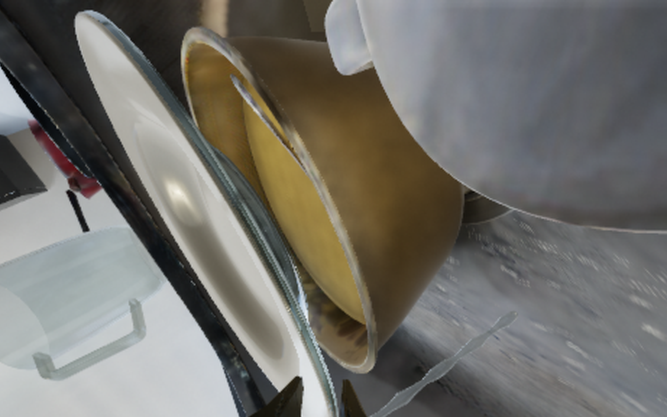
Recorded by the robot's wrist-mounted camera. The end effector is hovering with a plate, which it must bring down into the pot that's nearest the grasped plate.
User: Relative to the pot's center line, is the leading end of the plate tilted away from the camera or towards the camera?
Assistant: Away

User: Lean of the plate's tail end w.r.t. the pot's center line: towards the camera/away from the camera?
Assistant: Towards

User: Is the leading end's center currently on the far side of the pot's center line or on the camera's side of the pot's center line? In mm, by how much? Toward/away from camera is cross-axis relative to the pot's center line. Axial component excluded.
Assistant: Can't tell exactly from this view: somewhere between 18.0 mm to the camera's side and 0.0 mm. I'd look again from closer, or from another side.
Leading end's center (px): (249, 244)
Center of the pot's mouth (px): (269, 234)
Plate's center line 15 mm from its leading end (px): (228, 256)
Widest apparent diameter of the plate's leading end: 207 px
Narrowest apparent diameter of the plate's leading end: 55 px
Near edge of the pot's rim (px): (325, 204)
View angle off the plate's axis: 75.0°
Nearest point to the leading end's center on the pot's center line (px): (249, 244)
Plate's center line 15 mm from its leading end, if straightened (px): (227, 256)
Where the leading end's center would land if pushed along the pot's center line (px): (270, 234)
